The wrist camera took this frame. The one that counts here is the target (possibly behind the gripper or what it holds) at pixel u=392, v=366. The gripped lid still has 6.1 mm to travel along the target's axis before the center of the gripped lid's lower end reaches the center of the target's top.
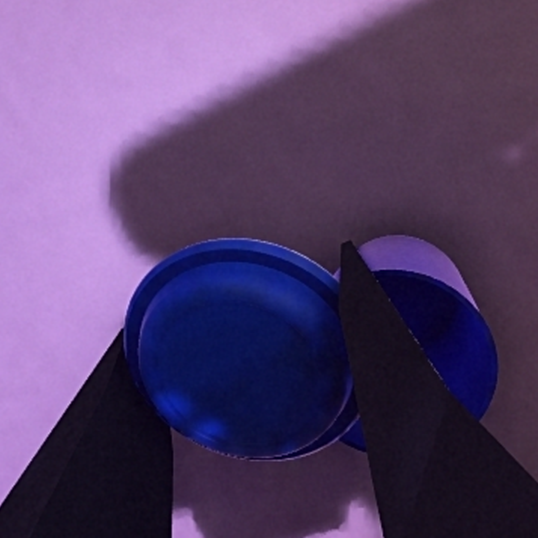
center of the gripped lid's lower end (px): x=248, y=350
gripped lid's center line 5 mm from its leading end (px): x=240, y=368
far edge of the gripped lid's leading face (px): x=225, y=445
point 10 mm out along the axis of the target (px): x=390, y=393
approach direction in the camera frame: [0.22, -0.25, 0.94]
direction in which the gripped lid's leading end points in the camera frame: [0.24, -0.43, 0.87]
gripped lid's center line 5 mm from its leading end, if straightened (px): x=241, y=362
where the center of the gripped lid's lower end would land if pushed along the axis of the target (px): x=255, y=336
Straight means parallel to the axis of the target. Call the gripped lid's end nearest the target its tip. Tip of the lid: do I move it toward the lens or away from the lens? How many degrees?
Away from the lens, 11.2°
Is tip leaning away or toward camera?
toward
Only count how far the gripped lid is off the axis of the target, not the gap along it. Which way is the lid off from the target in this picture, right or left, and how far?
Left, 21 mm
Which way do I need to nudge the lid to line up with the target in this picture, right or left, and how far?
Right, 21 mm
